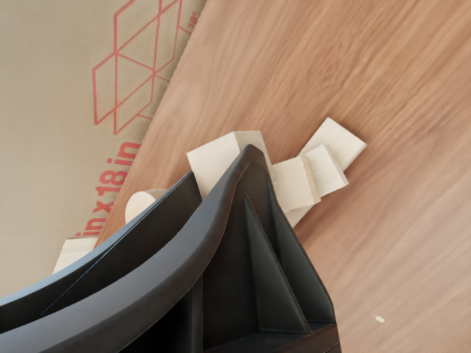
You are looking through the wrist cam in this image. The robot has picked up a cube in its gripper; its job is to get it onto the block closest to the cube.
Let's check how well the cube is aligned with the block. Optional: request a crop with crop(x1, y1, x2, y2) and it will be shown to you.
crop(190, 110, 340, 260)
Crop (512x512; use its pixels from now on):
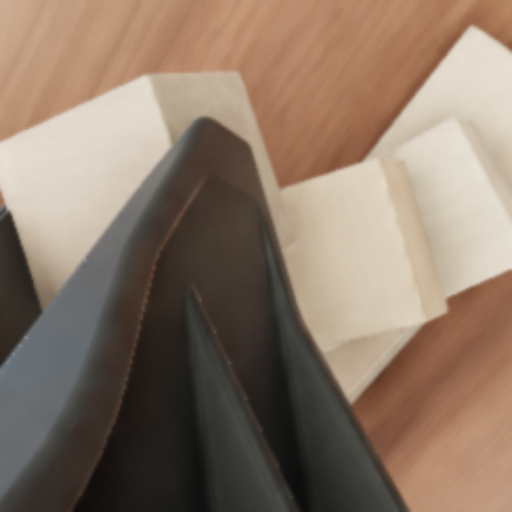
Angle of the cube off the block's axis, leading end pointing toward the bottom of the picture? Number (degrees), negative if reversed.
-7.5
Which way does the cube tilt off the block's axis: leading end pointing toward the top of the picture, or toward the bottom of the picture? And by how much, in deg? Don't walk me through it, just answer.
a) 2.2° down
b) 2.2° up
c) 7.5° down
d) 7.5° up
d
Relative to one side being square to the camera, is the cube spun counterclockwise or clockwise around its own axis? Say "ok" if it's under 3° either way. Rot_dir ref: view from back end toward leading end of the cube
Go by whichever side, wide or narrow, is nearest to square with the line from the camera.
counterclockwise
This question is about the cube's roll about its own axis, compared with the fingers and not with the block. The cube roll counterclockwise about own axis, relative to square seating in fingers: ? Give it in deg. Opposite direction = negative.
0.7
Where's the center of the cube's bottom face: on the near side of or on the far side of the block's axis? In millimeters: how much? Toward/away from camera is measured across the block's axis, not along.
far side, 14.1 mm
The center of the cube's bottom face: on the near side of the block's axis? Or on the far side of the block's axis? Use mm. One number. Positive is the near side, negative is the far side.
-14.1
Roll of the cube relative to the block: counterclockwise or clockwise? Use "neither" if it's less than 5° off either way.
neither
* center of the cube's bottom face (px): (190, 185)
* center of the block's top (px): (324, 260)
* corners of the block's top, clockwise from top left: (232, 203), (378, 155), (427, 323), (274, 357)
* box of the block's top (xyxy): [232, 155, 427, 357]
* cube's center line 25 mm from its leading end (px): (107, 208)
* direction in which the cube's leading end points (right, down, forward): [0.50, -0.17, 0.85]
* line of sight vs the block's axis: 22.1°
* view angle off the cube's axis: 29.2°
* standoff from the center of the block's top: 19.8 mm
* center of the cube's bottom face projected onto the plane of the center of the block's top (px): (244, 185)
